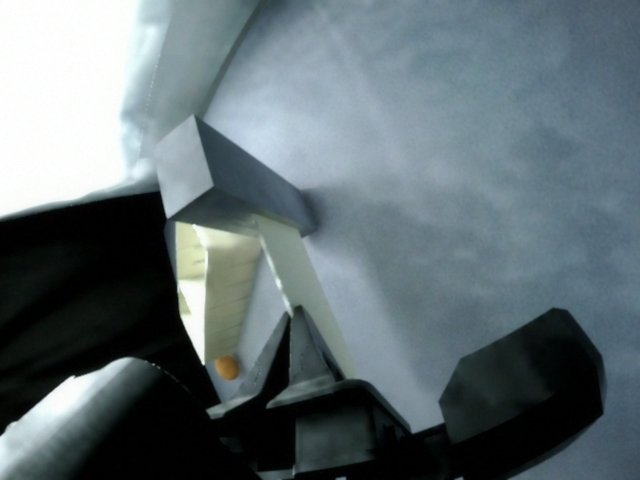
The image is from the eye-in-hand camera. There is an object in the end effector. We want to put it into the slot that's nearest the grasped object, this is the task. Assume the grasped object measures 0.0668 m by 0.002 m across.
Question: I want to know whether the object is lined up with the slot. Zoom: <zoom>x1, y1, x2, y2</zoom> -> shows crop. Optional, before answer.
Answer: <zoom>180, 170, 400, 390</zoom>
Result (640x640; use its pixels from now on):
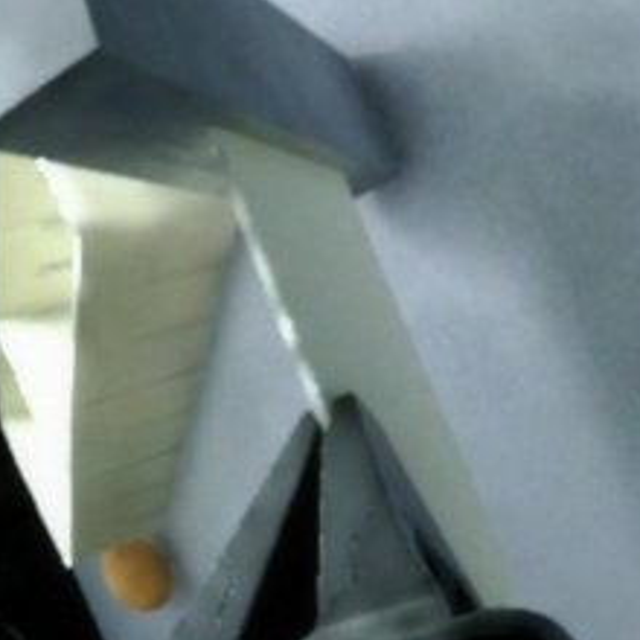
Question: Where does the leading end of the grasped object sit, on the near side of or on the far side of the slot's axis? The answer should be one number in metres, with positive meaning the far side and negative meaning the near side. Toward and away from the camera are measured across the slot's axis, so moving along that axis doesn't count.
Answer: 0.0002
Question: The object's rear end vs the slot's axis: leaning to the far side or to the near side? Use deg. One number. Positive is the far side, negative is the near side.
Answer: 0
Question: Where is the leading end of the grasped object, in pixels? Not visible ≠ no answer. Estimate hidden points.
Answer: [284, 154]
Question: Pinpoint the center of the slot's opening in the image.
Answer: [236, 172]
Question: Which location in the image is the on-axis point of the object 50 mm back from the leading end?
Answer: [372, 369]
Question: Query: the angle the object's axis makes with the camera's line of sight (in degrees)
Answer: 72 degrees
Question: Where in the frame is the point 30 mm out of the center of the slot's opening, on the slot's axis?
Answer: [287, 299]
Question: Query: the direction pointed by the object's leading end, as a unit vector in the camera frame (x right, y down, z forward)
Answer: [-0.39, -0.90, 0.20]
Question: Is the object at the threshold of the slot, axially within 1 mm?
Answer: yes
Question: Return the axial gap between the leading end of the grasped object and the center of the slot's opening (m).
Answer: 0.0003 m
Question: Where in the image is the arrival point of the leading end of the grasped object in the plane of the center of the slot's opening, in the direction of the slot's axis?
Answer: [284, 153]
